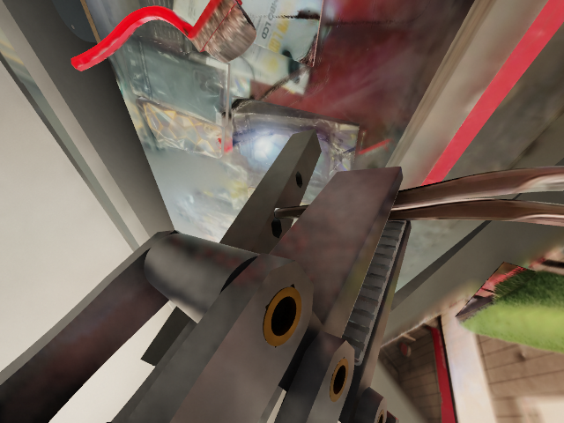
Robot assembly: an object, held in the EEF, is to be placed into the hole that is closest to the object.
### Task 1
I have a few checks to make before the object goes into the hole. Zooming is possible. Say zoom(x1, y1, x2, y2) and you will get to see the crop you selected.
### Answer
zoom(240, 160, 340, 260)
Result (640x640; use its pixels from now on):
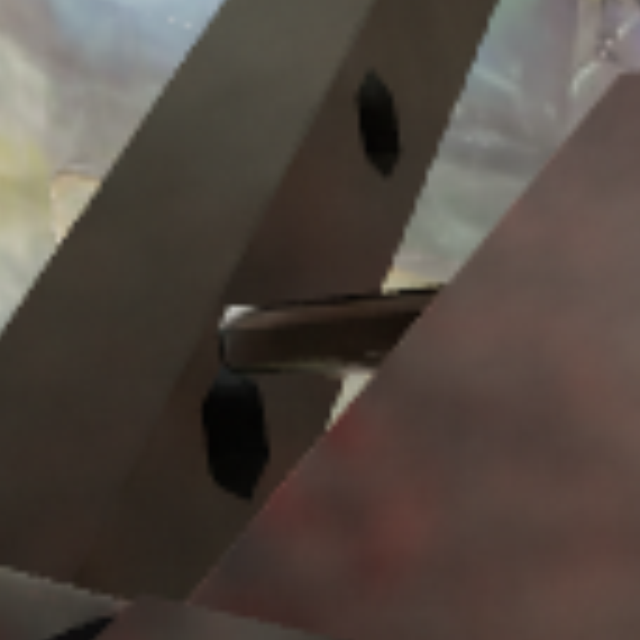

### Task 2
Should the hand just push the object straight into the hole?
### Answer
Not yet. Swing the object's tail end 5° to the far side, pivoting on its leading end. Shift the object 7 mm toward the bottom of the picture and 2 mm to the far side. Then push it straight in.
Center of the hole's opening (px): [236, 432]
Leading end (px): [233, 341]
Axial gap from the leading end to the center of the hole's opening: 2 mm
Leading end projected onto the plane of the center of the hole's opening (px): [216, 342]
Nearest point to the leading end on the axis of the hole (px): [253, 432]
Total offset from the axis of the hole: 8 mm
